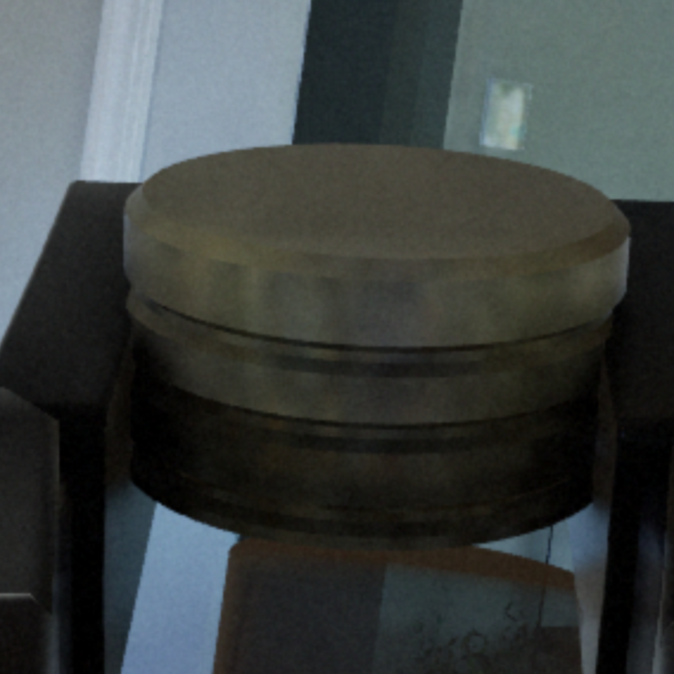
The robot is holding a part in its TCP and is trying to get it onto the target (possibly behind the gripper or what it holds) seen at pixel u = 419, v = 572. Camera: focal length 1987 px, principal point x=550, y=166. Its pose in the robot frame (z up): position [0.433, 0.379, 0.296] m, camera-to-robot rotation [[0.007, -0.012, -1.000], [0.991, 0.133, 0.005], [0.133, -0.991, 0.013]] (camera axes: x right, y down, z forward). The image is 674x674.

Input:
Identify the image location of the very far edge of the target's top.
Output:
x=421, y=537
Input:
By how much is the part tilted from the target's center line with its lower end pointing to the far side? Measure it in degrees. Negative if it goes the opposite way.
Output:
13
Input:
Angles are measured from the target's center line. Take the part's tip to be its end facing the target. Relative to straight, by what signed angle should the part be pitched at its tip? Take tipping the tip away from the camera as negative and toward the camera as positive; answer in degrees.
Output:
+13°
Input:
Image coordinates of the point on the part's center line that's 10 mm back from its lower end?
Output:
x=376, y=302
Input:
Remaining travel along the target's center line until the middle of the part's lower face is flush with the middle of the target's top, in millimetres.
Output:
8 mm
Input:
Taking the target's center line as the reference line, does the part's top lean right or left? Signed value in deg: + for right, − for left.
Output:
-4
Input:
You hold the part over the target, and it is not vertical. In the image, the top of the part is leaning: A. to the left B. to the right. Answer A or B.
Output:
A
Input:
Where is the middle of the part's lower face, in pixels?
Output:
x=368, y=453
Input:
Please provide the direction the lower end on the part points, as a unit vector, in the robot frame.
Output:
[-0.23, 0.07, -0.97]
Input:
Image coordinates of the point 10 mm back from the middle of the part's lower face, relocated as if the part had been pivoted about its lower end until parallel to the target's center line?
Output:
x=390, y=297
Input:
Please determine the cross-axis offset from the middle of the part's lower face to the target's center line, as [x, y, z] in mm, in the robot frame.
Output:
[-4.0, 4.1, 0.0]
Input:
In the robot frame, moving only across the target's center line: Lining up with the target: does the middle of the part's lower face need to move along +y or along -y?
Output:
+y
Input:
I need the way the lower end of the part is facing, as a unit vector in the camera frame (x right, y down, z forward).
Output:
[-0.07, 0.97, 0.22]
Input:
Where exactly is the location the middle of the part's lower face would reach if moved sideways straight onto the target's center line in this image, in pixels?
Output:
x=435, y=453
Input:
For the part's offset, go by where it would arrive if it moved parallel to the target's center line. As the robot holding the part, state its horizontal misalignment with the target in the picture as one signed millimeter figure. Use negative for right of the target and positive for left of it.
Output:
+4 mm
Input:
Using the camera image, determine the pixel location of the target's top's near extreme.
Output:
x=417, y=614
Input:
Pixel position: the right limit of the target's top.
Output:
x=609, y=595
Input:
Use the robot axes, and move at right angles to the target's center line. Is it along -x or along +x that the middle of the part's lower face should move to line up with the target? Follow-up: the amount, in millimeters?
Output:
-x, 4 mm
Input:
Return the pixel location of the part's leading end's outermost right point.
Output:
x=611, y=466
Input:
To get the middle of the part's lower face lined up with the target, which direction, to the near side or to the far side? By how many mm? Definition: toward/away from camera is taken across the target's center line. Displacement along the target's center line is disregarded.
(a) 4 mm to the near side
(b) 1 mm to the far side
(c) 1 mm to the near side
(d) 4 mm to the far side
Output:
d
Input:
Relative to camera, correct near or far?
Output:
Far
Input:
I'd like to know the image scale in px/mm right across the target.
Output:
15.3
